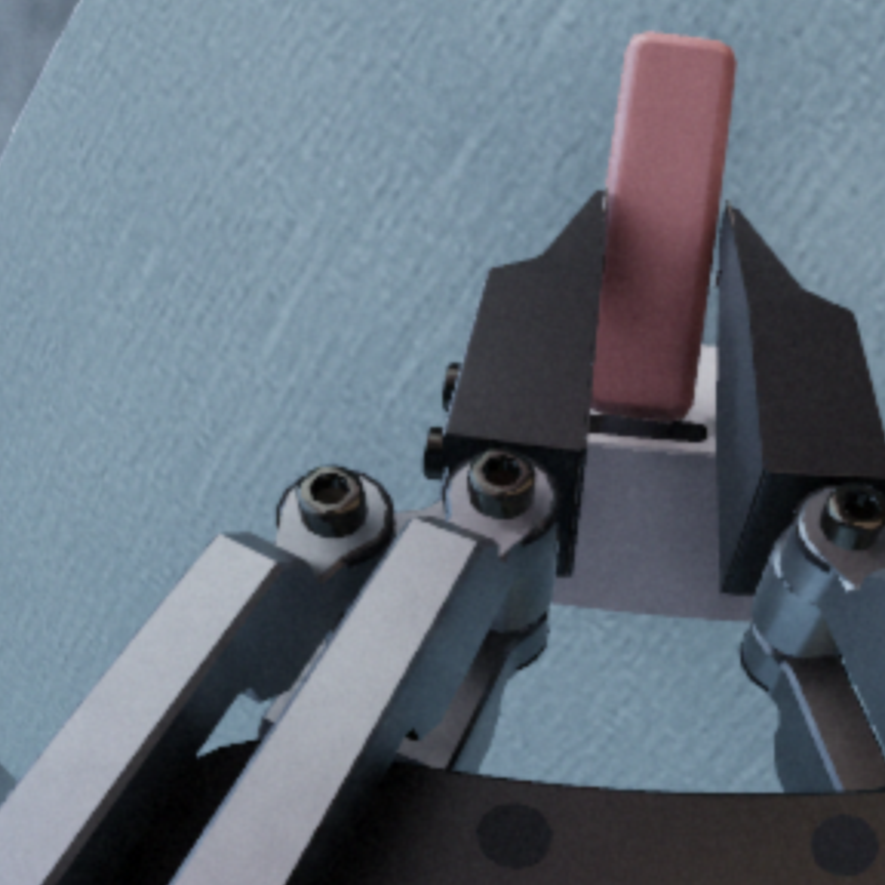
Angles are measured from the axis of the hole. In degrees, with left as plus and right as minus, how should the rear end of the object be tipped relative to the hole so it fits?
+3°
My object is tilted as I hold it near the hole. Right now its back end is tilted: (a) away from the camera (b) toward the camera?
a
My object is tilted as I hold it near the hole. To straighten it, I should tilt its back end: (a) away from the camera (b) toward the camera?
b
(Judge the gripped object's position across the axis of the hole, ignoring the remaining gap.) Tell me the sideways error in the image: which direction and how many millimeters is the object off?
Left, 2 mm
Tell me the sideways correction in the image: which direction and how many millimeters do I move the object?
Right, 2 mm
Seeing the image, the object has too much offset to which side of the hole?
The left
